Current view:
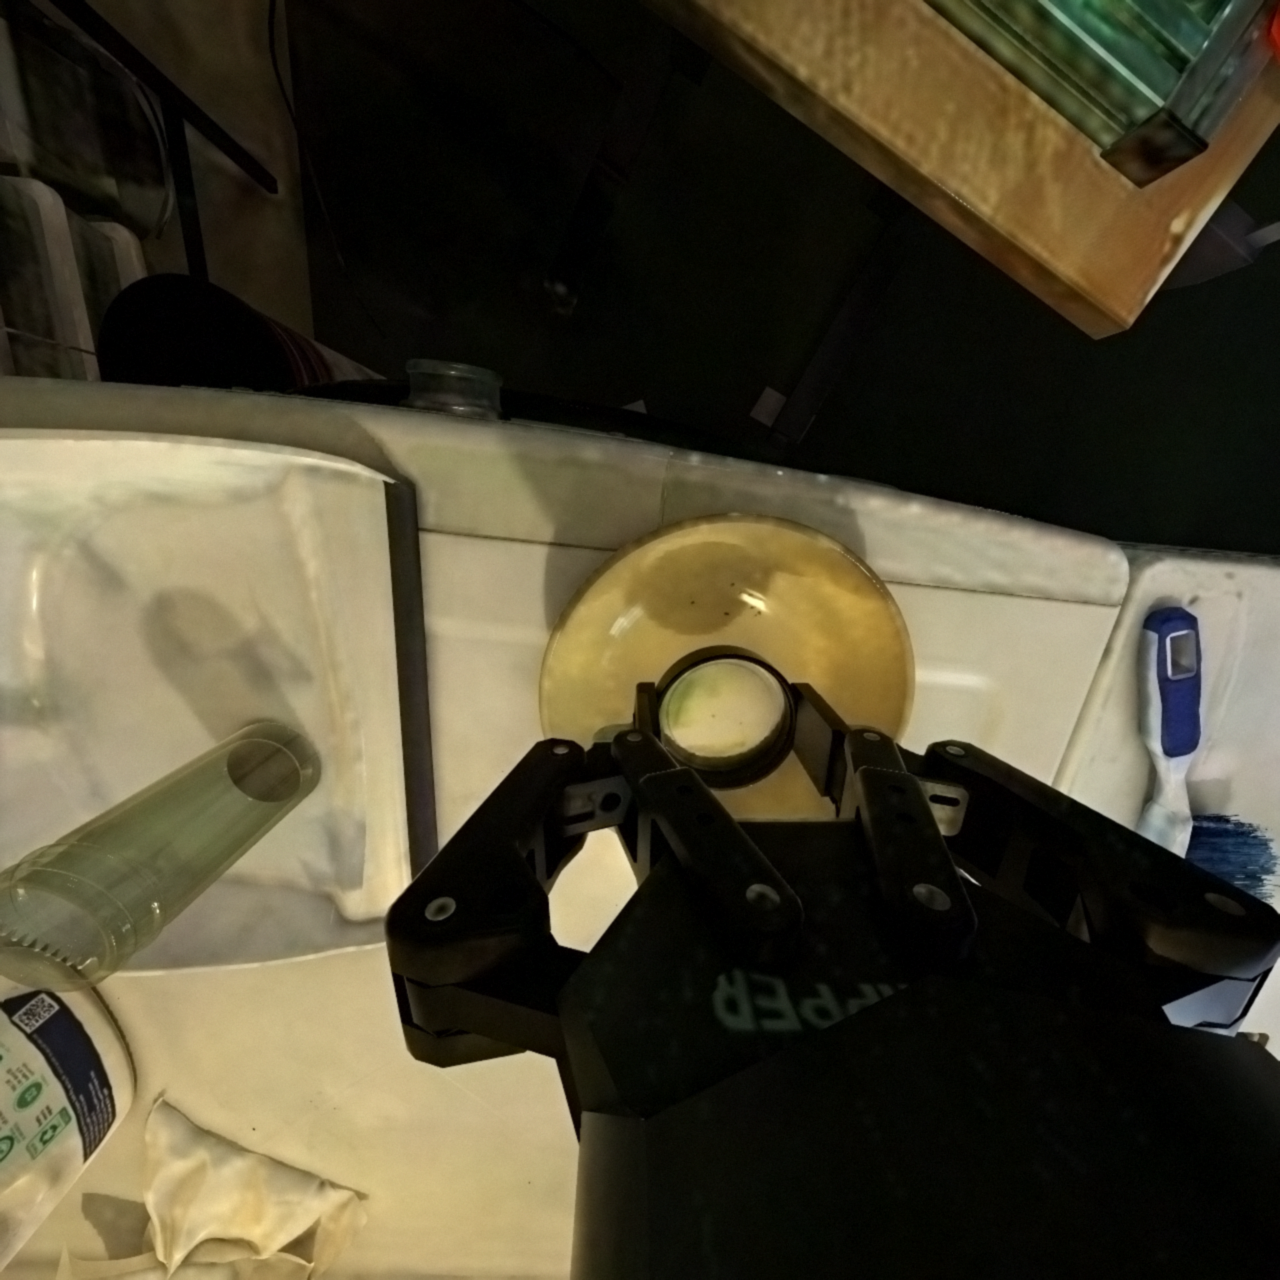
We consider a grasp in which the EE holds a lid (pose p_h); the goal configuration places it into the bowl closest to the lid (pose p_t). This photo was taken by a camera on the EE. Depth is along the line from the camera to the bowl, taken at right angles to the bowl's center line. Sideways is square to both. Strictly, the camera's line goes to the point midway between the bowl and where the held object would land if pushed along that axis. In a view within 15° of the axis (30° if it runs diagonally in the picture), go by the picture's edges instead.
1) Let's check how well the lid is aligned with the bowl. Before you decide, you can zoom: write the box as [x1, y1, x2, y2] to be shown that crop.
[420, 390, 1080, 1050]
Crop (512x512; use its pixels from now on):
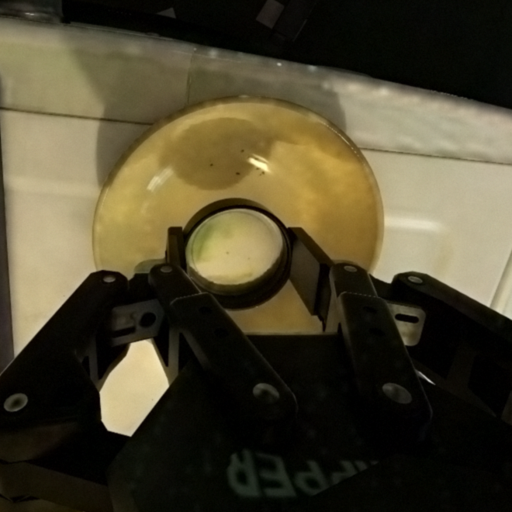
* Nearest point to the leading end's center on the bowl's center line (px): (241, 254)
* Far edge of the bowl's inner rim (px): (283, 353)

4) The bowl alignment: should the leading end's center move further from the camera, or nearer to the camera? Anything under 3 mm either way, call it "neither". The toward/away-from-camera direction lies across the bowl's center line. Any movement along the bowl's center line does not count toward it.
Further
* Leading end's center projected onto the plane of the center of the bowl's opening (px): (228, 240)
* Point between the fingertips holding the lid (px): (232, 243)
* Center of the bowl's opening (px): (237, 245)
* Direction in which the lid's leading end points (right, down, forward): [-0.03, -0.27, 0.96]
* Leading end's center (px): (231, 248)
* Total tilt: 1°
